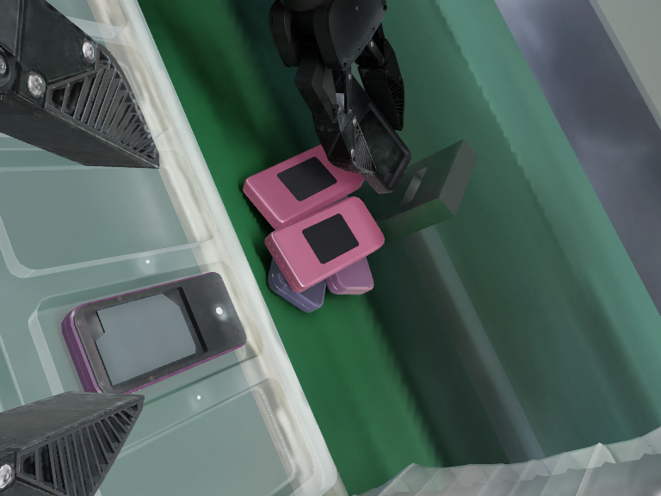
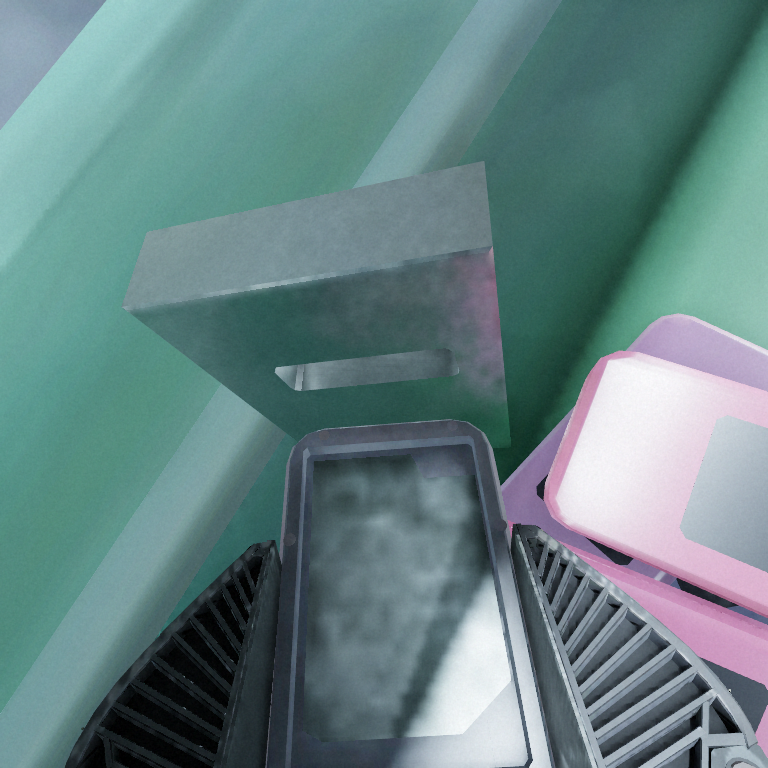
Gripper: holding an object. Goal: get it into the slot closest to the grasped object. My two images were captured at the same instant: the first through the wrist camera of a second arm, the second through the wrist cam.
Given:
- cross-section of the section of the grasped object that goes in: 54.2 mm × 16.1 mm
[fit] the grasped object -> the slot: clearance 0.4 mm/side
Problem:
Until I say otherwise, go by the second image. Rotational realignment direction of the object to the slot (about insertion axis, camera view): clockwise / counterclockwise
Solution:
counterclockwise
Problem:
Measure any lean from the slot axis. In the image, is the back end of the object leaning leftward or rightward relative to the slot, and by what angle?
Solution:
Rightward, 4°
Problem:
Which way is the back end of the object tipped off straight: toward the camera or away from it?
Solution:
The back end is tipped toward the camera.
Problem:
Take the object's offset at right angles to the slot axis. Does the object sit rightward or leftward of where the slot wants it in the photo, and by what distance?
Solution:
Rightward, 7.3 mm
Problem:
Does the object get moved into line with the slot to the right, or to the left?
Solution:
left
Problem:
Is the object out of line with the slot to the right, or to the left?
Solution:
right
